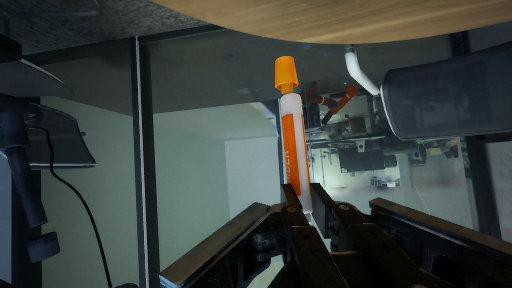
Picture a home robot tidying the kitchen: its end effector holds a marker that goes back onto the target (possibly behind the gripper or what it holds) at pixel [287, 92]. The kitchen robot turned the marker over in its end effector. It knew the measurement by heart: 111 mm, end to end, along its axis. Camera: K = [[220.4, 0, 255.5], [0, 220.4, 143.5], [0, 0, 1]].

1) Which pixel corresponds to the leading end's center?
(290, 98)
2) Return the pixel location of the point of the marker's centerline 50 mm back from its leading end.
(296, 156)
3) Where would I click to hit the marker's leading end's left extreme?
(280, 99)
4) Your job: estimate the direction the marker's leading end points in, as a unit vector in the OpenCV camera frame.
[-0.05, -0.96, 0.28]
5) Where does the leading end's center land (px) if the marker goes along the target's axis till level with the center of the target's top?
(289, 92)
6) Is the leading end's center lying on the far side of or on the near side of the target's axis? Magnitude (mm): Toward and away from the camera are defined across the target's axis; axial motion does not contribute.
Unclear from this view: somewhere between 5 mm to the near side and 8 mm to the far side. I'd look again from closer, or from another side.
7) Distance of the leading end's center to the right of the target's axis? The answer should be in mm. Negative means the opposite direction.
2
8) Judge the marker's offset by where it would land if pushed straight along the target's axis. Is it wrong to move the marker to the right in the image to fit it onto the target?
Yes
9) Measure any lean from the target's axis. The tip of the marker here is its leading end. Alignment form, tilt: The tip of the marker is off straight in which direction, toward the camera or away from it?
The tip is off straight by 12° away from the camera.
